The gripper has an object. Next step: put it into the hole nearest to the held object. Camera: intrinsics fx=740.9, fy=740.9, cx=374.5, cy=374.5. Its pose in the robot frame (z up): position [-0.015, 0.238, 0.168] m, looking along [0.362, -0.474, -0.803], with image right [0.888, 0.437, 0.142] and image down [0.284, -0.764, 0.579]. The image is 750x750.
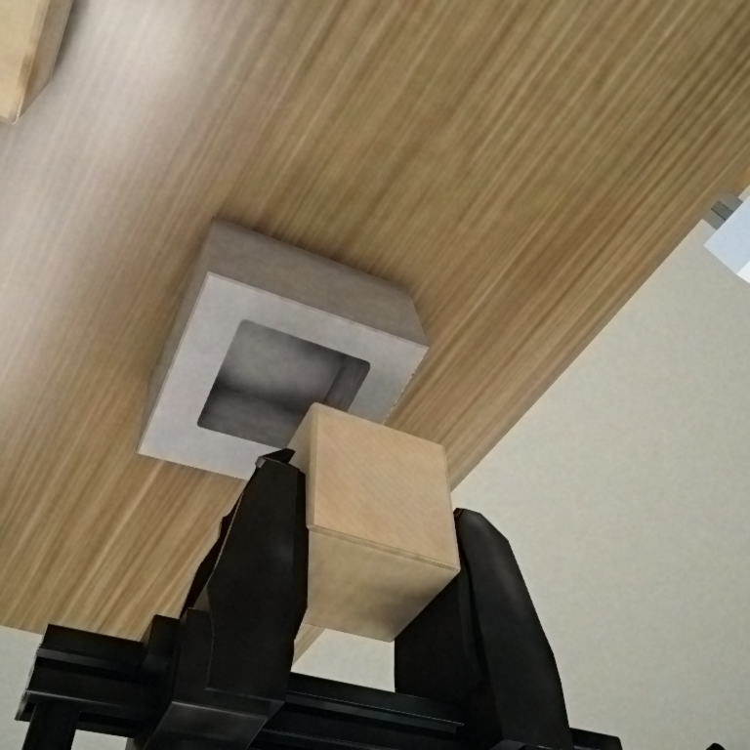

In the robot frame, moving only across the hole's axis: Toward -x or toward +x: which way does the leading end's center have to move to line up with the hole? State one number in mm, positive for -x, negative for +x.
14
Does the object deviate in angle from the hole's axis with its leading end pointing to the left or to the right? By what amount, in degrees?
7° right
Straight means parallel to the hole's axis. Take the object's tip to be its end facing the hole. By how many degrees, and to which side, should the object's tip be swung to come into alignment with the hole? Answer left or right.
7 degrees, left
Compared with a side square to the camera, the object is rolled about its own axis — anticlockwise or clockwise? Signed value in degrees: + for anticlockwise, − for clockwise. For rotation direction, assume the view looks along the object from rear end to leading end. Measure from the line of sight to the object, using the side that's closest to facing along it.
-25
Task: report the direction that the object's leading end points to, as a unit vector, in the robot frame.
[0.05, 0.14, -0.99]
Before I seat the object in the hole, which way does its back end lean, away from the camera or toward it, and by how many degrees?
Away from the camera, by 6 degrees.
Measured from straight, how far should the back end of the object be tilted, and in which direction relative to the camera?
6°, toward the camera
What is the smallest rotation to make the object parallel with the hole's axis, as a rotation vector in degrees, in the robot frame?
[-8, 3, 0]
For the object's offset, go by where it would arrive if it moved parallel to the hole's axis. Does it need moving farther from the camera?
No.
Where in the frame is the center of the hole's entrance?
(284, 394)
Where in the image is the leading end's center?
(352, 467)
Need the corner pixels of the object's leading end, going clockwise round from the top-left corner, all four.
(313, 400), (449, 444), (385, 524), (260, 490)
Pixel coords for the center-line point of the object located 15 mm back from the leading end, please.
(353, 524)
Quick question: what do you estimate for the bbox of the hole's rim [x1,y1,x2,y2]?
[194, 318, 375, 459]
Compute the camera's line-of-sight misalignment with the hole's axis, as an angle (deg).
37
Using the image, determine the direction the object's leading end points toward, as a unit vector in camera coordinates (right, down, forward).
[-0.03, -0.67, 0.75]
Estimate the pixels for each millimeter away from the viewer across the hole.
3.4
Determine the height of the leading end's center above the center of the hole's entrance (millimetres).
23
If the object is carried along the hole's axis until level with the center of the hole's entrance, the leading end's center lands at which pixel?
(341, 403)
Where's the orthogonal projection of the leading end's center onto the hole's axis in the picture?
(288, 458)
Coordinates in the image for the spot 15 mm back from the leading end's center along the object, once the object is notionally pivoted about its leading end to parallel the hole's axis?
(361, 519)
